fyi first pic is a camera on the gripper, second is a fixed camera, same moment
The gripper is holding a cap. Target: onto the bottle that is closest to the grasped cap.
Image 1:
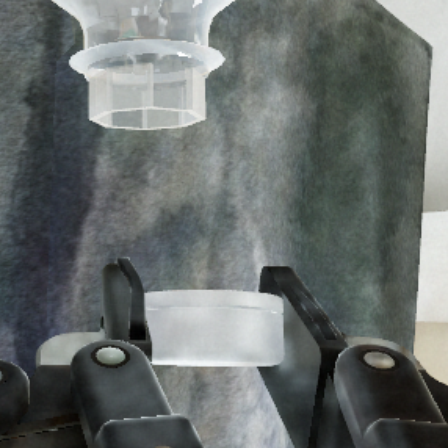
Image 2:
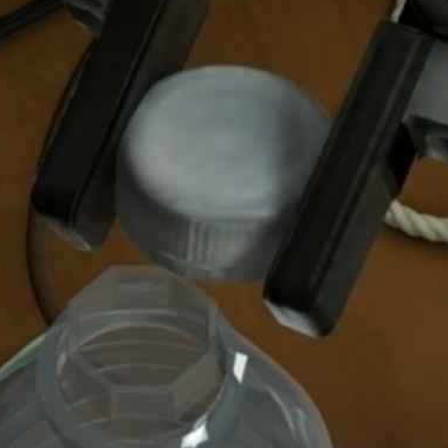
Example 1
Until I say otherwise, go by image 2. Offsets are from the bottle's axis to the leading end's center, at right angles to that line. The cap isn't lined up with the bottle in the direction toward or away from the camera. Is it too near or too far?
Too near
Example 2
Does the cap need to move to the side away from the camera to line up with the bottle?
Yes
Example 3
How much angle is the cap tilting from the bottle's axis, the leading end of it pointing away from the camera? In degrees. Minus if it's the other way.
-7.1
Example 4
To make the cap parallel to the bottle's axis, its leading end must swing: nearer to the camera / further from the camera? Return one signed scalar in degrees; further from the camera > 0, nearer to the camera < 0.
7.1
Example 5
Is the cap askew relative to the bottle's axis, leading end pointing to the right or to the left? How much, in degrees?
Left, 1.1°
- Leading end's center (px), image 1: (206, 298)
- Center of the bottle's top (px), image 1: (147, 119)
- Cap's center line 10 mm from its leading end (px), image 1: (207, 351)
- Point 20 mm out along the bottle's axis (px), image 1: (149, 218)
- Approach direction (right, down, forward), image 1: [0.00, -0.99, 0.16]
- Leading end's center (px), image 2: (223, 201)
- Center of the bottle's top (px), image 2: (143, 328)
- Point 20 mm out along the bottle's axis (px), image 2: (143, 250)
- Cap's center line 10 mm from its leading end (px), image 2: (228, 149)
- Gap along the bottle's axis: 35 mm
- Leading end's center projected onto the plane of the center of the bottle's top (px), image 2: (215, 345)
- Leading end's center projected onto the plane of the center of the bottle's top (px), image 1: (201, 117)
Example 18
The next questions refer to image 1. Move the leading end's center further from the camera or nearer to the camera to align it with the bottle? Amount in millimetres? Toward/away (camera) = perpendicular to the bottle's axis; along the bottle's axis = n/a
0 mm
